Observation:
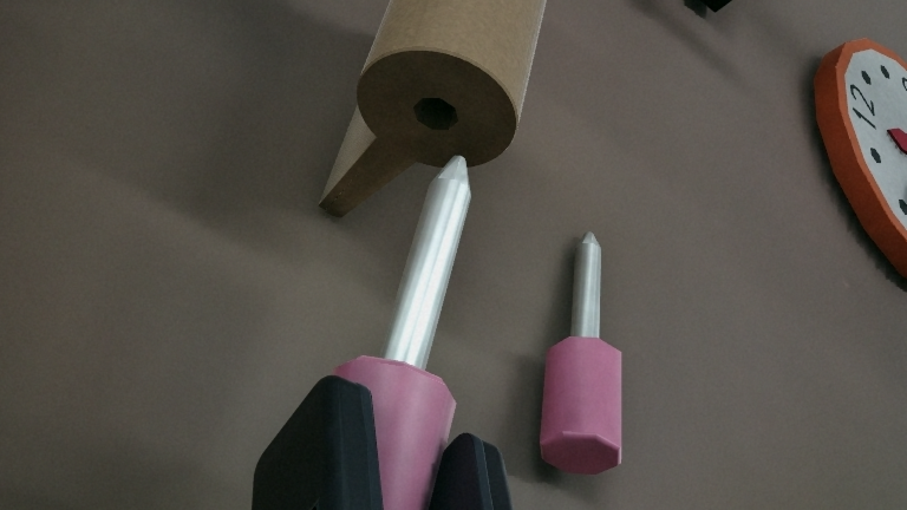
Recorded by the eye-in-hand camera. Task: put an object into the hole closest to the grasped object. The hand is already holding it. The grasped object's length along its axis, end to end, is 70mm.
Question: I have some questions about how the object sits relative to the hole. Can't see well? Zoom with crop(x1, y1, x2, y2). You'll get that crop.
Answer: crop(340, 60, 580, 300)
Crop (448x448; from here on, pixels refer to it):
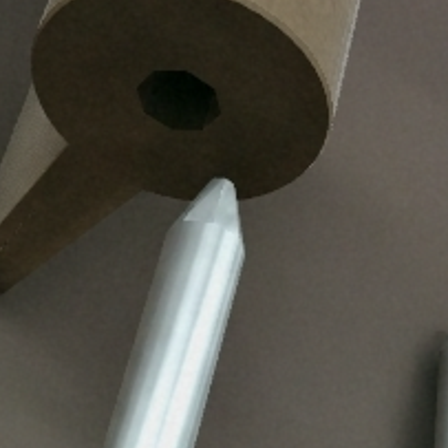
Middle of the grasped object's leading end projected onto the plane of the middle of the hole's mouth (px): (240, 119)
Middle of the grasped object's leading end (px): (222, 183)
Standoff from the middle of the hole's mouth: 8.4 mm
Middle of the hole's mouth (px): (178, 100)
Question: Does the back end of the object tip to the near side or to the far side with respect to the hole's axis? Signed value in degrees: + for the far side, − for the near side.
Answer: 6
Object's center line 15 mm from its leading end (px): (185, 316)
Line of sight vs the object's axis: 56 degrees
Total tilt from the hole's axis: 6 degrees
